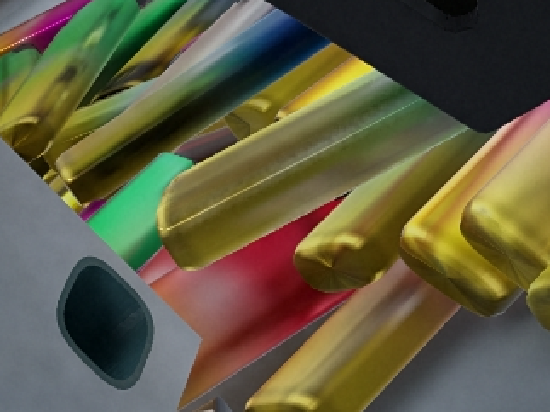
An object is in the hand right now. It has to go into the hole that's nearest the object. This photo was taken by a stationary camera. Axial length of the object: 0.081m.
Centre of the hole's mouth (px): [106, 321]
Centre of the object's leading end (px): [175, 228]
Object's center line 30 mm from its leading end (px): [363, 128]
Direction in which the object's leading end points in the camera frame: [-0.85, 0.44, 0.27]
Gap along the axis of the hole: 14.7 mm
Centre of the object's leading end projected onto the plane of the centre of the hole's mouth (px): [101, 291]
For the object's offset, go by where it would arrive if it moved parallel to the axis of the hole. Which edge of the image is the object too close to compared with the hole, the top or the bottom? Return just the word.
top
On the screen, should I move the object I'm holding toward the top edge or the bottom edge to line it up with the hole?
bottom
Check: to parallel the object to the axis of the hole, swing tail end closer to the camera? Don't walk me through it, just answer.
Yes
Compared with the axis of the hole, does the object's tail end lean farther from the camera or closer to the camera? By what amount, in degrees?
Farther, 3°
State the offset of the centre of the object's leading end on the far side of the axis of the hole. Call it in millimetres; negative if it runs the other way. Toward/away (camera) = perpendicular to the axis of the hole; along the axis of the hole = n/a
+5.1
